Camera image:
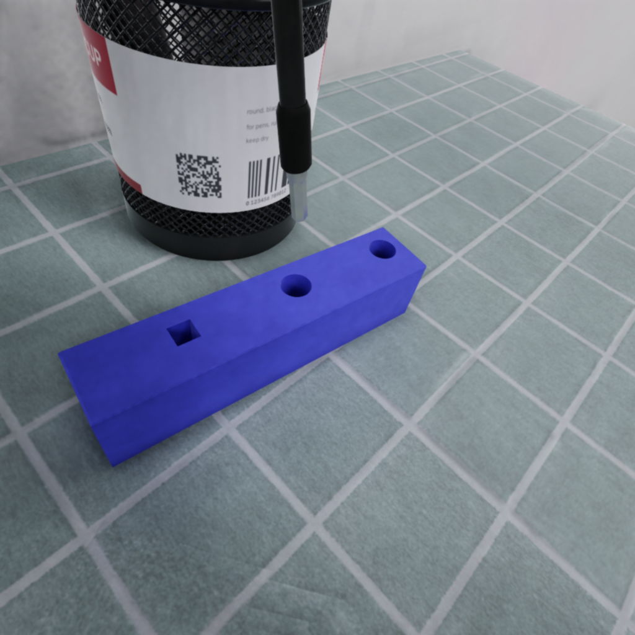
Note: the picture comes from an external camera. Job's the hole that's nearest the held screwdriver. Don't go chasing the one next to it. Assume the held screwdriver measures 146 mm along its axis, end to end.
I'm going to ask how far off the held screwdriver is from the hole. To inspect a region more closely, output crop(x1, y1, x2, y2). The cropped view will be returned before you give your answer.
crop(180, 60, 440, 320)
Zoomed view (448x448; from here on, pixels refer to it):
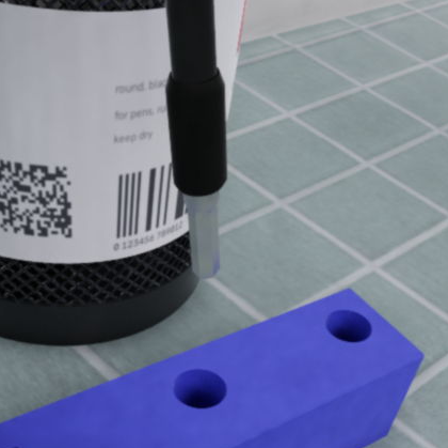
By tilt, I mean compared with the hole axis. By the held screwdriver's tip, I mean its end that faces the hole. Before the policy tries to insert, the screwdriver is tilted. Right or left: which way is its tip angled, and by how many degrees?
Right, 10 degrees
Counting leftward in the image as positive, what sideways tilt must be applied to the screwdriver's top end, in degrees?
-10°
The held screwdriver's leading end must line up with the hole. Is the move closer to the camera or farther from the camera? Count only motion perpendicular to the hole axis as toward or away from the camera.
Farther
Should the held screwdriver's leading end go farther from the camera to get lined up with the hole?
Yes
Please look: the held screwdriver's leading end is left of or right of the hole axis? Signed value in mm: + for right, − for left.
-2.0
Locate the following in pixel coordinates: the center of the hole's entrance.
(199, 388)
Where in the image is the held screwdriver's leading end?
(206, 273)
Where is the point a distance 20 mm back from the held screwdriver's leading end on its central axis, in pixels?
(197, 156)
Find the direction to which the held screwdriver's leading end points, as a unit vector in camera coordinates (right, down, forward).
[0.03, 0.65, 0.76]
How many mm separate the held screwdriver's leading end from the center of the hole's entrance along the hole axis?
30.1 mm
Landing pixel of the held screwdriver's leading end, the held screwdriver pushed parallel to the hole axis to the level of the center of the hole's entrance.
(187, 400)
